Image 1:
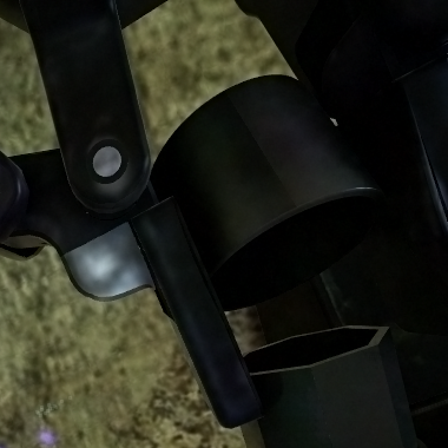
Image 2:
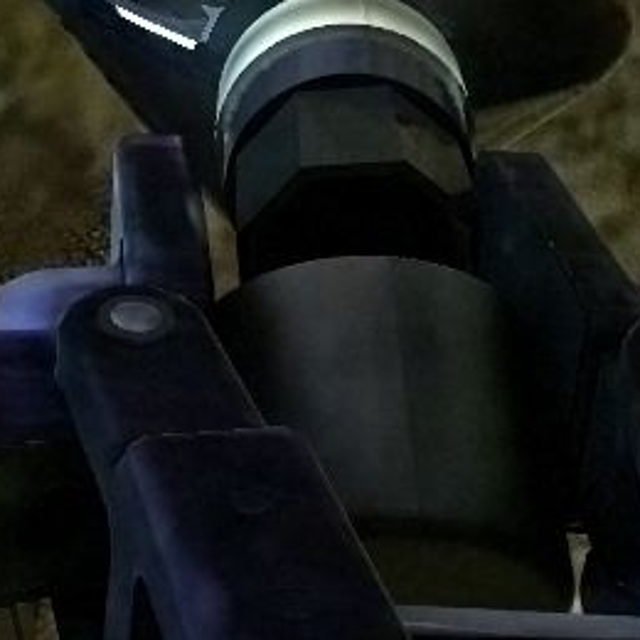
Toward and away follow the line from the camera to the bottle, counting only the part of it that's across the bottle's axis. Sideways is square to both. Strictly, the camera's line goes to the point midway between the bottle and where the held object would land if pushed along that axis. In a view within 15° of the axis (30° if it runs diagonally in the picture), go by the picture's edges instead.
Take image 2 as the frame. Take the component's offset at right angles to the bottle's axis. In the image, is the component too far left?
Yes
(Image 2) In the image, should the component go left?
No
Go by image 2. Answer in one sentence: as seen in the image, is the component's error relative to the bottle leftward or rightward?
Its error is leftward.
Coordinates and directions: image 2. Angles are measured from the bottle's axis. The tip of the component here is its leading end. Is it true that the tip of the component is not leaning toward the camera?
No
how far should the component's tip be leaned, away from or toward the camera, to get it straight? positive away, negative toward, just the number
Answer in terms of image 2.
+27°
